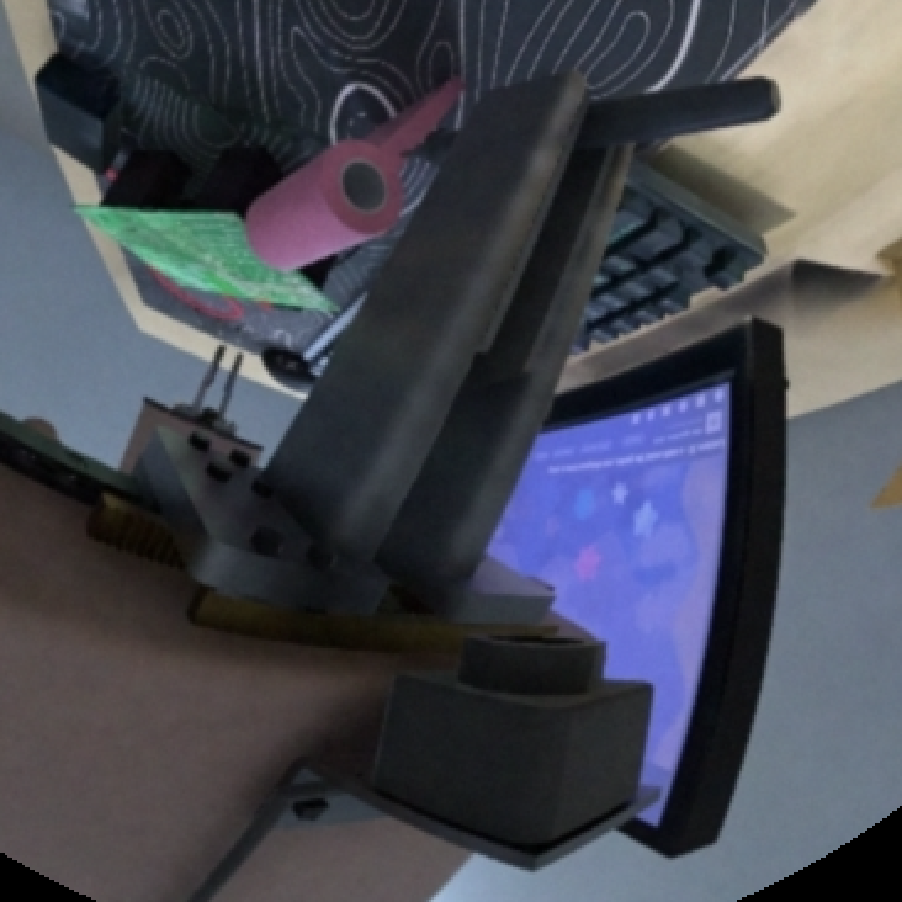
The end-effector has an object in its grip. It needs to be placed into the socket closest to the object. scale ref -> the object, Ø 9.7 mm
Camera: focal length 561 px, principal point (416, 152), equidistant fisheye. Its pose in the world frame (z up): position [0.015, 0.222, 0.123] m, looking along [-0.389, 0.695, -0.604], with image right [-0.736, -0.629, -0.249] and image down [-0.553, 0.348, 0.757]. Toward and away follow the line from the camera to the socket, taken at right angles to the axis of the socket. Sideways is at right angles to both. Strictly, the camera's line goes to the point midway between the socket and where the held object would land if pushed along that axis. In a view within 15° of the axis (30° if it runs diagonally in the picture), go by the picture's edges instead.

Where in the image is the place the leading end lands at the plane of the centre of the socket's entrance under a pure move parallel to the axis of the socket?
(357, 178)

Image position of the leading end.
(399, 155)

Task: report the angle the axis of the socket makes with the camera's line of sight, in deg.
39.6°

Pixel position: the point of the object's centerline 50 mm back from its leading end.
(536, 133)

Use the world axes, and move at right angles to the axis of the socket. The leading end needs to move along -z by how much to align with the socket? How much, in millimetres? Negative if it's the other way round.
-0.6

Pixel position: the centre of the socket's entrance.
(364, 185)

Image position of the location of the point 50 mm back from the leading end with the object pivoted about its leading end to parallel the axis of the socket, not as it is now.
(541, 74)

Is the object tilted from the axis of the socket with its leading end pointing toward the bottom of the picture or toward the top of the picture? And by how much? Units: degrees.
Up, 11.6°

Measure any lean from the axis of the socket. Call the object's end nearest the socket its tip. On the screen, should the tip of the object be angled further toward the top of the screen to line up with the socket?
No

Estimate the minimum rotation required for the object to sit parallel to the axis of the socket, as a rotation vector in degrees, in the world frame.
[16, 0, 4]

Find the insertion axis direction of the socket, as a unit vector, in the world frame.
[0.00, 1.00, 0.00]

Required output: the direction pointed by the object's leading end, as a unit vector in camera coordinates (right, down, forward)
[-0.58, 0.09, 0.81]

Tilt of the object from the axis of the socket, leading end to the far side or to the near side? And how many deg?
Far side, 11.8°

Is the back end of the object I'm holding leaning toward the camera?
Yes.

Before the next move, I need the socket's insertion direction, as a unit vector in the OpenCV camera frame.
[-0.63, 0.35, 0.70]

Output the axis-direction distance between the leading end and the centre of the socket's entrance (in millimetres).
20.6 mm
